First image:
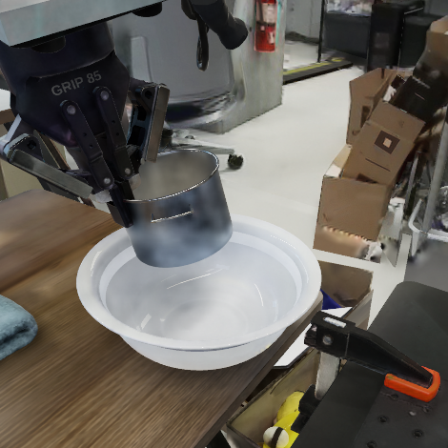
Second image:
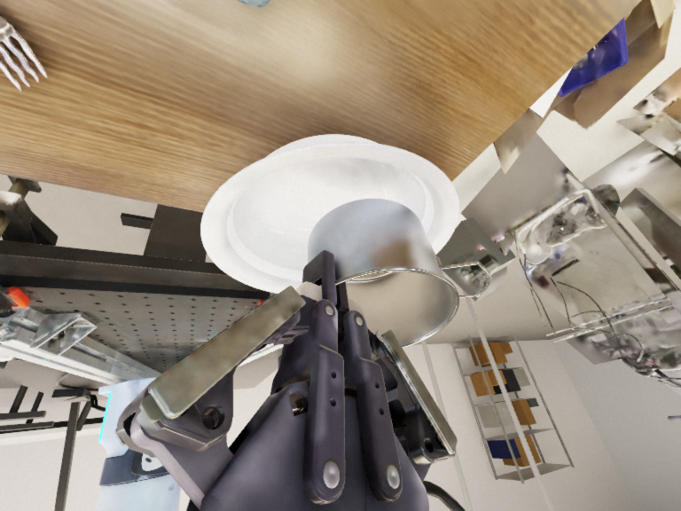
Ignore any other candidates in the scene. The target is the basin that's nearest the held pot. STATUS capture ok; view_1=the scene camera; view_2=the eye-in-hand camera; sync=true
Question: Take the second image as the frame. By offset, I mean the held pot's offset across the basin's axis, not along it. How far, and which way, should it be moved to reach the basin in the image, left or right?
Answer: 27 mm left

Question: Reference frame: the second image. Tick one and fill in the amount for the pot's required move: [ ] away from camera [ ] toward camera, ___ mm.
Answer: Away from camera, 20 mm

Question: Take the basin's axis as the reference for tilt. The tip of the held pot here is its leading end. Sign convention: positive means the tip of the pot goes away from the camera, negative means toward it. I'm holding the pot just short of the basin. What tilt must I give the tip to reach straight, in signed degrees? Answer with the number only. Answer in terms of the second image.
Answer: -13

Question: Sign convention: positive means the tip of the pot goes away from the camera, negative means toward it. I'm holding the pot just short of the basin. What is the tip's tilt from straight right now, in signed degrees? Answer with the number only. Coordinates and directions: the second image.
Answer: 13
